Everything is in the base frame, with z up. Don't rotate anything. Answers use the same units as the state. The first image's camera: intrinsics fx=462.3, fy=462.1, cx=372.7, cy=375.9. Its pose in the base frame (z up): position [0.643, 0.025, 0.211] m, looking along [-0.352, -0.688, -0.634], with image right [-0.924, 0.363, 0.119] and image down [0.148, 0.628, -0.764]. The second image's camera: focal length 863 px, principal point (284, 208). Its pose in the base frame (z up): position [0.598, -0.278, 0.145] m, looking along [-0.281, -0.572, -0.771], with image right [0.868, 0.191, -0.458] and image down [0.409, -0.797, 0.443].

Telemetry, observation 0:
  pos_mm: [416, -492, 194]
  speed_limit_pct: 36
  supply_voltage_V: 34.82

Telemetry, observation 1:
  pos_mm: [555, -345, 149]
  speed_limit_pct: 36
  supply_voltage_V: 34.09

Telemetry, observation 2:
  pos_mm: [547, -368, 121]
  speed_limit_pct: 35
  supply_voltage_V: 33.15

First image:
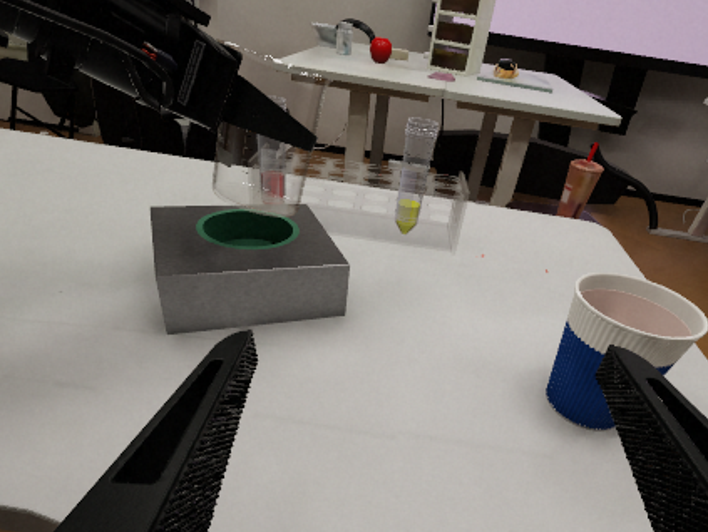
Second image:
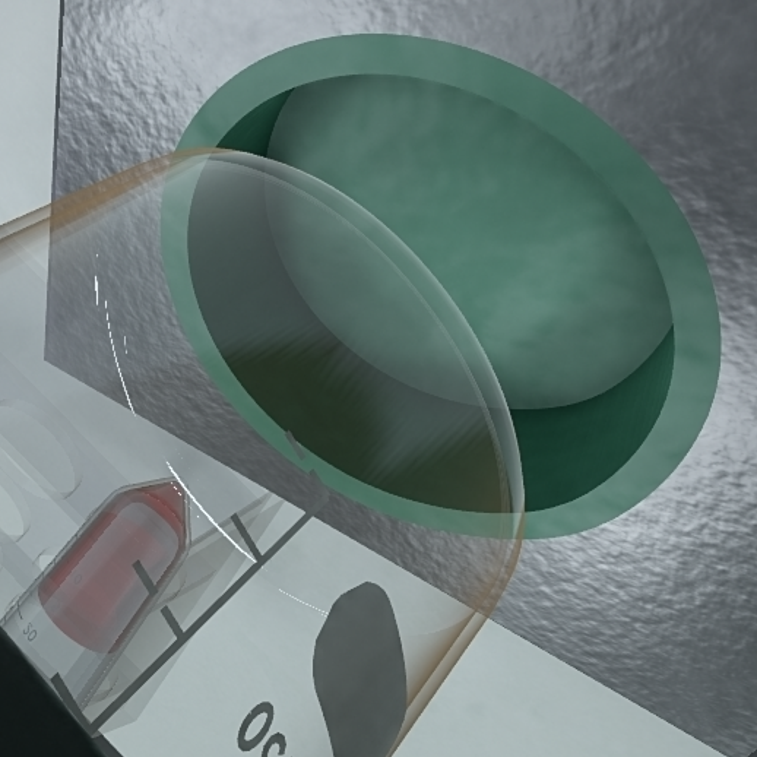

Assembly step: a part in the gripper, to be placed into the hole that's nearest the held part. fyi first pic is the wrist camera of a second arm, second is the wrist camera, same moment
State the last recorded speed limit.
35%
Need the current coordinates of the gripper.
[547, -368, 121]
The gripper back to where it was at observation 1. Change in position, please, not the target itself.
[8, 23, 28]
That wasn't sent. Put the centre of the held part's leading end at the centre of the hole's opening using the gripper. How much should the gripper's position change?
[7, 3, -21]
